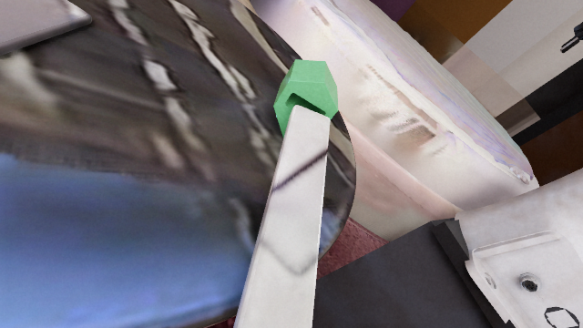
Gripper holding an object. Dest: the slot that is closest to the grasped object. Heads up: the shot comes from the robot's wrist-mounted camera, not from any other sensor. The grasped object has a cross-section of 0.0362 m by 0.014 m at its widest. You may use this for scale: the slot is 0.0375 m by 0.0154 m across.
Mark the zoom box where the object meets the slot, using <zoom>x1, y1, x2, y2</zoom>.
<zoom>230, 80, 400, 250</zoom>
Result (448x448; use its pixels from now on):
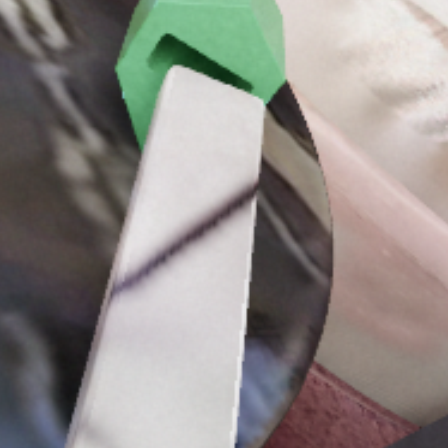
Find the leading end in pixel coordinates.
(212, 93)
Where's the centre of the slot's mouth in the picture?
(199, 75)
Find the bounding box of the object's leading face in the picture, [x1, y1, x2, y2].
[164, 64, 262, 121]
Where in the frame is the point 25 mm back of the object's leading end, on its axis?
(204, 139)
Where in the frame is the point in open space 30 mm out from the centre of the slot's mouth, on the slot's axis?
(192, 122)
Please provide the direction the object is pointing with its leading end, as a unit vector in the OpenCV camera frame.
[0.16, -0.73, 0.67]
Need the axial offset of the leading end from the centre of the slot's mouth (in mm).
4
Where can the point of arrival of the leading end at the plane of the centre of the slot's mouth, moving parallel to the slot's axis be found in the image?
(213, 87)
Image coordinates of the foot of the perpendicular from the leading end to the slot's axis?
(198, 81)
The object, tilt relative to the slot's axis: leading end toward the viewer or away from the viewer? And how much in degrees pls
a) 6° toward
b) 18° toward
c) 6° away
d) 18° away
a
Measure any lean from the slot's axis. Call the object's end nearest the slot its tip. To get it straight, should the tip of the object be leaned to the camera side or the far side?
Lean it 6° to the far side.
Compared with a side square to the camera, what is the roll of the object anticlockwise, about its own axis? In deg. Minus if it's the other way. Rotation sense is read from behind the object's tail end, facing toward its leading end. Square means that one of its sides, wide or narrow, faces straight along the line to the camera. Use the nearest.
-15
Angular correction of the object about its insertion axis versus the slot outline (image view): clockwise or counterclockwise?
clockwise
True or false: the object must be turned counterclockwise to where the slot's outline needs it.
False
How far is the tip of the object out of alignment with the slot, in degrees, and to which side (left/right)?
2 degrees, right
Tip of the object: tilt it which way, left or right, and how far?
2° to the left
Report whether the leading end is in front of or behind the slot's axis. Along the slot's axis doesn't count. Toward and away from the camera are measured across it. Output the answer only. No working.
behind
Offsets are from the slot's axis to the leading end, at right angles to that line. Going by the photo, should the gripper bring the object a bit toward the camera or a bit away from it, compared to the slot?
A bit toward the camera, 4 mm.
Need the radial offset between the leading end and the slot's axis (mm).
7
